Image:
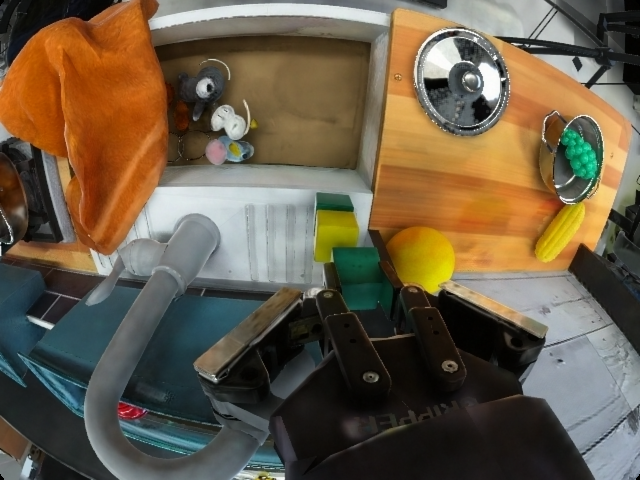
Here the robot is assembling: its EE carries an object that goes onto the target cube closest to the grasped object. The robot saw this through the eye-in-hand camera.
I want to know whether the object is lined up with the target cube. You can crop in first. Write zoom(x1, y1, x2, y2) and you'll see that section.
zoom(310, 200, 420, 310)
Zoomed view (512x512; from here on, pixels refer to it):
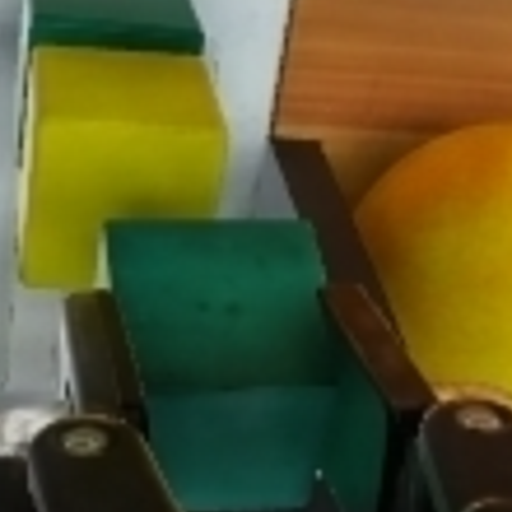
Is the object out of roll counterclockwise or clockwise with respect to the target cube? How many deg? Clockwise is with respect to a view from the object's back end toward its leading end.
counterclockwise, 2°
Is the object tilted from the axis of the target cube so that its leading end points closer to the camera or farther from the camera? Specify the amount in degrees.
closer, 14°
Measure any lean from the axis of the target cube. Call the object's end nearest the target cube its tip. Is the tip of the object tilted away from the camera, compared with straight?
No
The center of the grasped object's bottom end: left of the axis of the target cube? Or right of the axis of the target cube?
right
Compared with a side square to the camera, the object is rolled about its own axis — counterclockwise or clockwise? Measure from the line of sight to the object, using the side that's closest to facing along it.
clockwise
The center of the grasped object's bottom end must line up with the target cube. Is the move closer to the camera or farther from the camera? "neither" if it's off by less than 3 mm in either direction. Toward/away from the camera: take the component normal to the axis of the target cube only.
closer
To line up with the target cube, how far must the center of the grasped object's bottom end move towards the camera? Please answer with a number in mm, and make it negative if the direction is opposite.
6.9
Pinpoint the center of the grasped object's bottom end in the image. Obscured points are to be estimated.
x=193, y=288
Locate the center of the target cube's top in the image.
x=122, y=216
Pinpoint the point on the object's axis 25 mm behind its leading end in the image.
x=217, y=429
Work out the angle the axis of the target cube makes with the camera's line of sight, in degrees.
32°
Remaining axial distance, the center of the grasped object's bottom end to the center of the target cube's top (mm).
12.1 mm
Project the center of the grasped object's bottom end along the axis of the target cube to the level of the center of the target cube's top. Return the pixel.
x=183, y=243
